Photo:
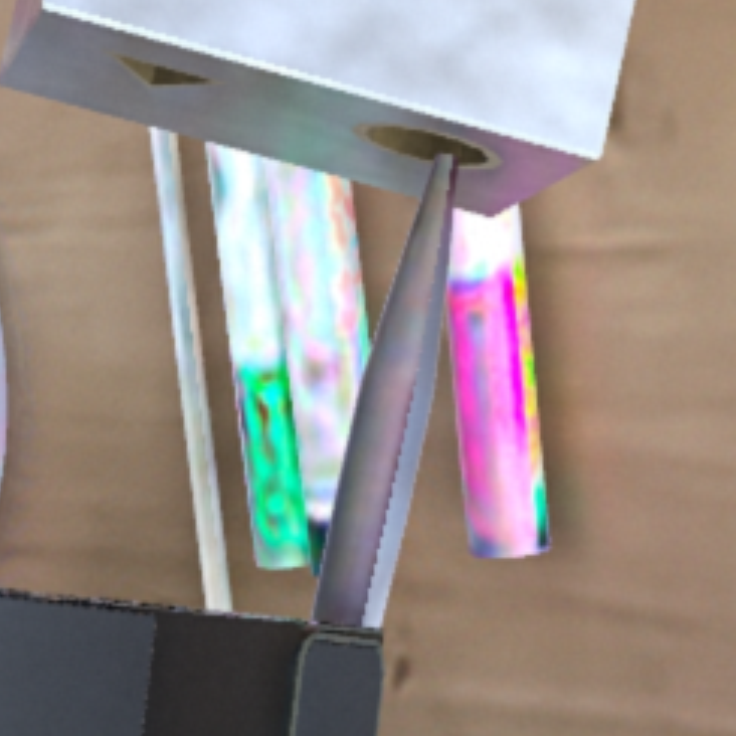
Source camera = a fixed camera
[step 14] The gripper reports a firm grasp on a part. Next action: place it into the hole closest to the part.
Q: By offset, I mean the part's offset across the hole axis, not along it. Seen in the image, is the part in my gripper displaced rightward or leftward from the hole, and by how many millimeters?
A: Rightward, 2 mm

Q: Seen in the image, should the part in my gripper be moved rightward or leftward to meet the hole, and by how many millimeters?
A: Leftward, 2 mm
